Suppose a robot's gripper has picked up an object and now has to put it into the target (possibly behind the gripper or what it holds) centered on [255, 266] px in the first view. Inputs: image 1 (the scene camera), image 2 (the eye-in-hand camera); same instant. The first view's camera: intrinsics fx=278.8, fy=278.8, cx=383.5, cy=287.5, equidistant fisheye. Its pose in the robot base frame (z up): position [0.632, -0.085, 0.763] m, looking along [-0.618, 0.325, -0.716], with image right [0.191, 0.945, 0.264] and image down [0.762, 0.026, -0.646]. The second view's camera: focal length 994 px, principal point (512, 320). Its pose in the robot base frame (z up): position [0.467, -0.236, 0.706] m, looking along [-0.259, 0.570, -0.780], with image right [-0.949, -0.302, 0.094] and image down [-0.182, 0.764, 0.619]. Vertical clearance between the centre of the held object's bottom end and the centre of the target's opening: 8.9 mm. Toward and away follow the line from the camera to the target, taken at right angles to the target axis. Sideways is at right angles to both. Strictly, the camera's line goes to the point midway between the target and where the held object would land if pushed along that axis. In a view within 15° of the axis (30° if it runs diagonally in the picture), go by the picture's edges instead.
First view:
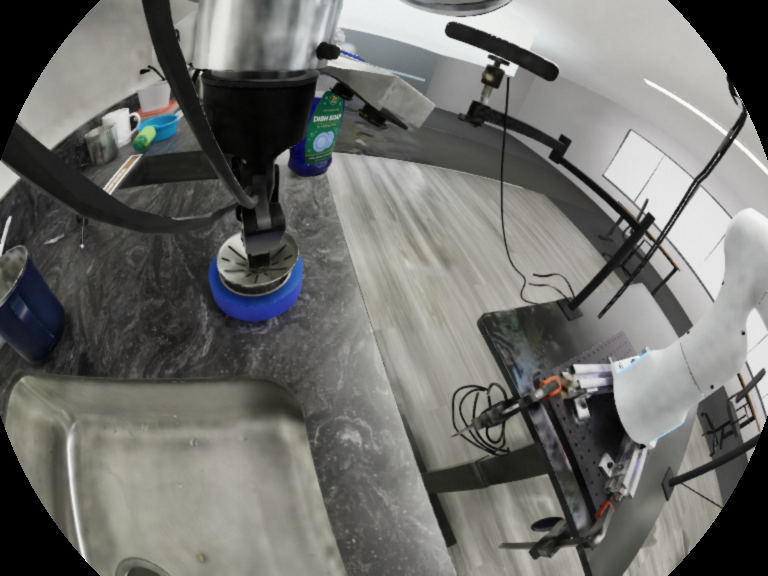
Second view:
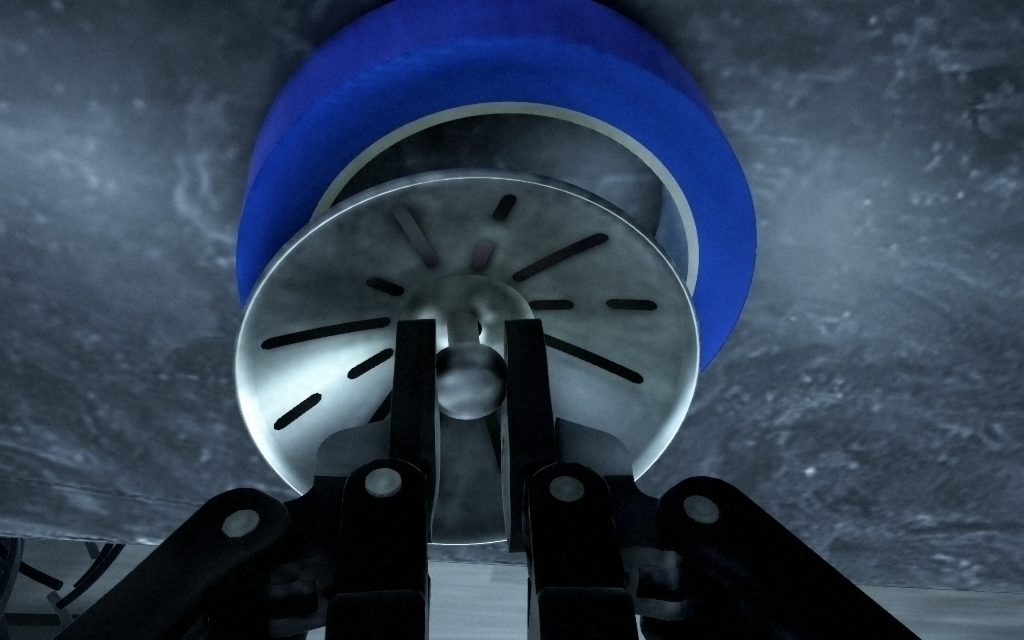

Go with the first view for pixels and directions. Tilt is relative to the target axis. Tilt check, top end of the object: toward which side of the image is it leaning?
Left
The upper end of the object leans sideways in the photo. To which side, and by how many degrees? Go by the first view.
Left, 4°
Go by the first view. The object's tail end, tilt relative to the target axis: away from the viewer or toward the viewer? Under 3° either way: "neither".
neither
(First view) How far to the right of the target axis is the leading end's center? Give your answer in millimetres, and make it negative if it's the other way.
4
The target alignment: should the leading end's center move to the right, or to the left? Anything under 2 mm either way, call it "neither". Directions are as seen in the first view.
Left
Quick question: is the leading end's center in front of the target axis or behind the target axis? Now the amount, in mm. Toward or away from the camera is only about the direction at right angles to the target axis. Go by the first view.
In front, 7 mm
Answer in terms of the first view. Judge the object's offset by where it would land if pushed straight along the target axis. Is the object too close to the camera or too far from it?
Too close
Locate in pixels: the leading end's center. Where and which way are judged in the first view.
(259, 265)
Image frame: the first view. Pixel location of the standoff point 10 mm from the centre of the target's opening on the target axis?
(254, 259)
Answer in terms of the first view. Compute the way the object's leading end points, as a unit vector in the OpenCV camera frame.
[-0.21, 0.63, 0.75]
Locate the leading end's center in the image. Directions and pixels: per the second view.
(467, 328)
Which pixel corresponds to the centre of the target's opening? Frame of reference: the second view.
(501, 285)
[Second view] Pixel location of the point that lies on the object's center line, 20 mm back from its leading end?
(473, 391)
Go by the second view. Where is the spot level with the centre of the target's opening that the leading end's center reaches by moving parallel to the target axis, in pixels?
(464, 300)
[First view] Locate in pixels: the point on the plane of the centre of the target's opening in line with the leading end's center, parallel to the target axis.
(259, 271)
